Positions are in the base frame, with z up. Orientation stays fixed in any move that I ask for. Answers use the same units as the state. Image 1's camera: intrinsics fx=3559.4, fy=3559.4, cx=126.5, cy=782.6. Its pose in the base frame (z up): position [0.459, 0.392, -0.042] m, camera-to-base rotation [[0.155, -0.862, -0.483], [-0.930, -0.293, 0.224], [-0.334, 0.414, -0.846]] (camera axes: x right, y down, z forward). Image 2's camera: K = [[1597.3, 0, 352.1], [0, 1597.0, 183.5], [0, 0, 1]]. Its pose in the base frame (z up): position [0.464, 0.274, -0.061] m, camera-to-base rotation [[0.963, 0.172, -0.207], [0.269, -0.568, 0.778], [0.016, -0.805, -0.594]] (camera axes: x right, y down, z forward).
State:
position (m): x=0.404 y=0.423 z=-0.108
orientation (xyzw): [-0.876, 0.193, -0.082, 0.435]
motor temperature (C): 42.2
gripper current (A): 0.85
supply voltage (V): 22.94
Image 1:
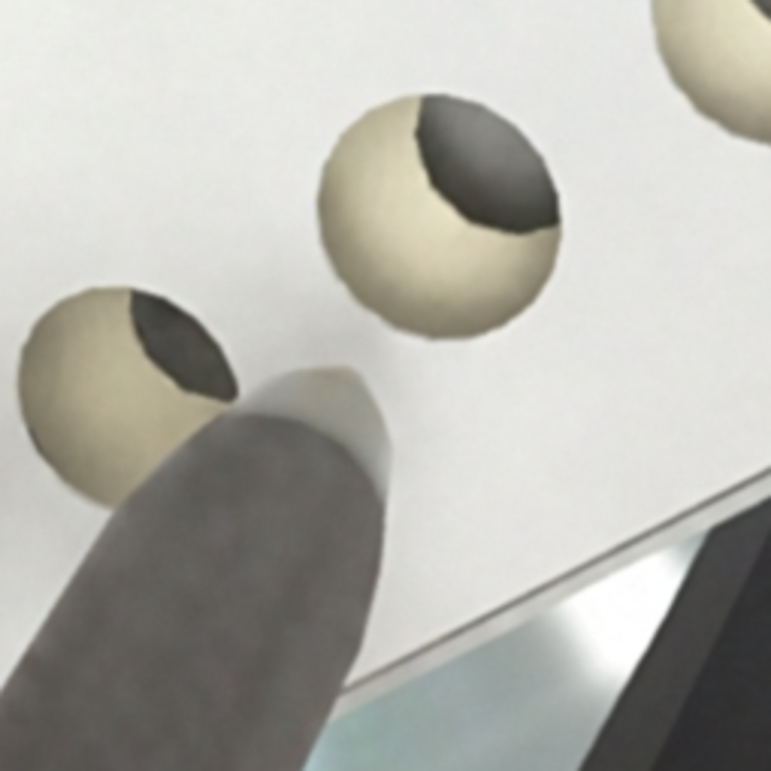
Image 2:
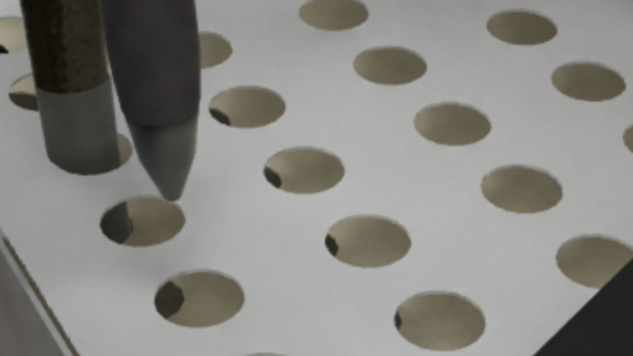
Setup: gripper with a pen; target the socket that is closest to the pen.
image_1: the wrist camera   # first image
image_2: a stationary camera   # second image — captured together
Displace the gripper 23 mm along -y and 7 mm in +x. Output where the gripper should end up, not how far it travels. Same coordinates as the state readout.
x=0.411 y=0.400 z=-0.108
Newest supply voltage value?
22.94 V
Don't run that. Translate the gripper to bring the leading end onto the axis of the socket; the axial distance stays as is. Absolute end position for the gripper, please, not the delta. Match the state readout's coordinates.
x=0.407 y=0.424 z=-0.108
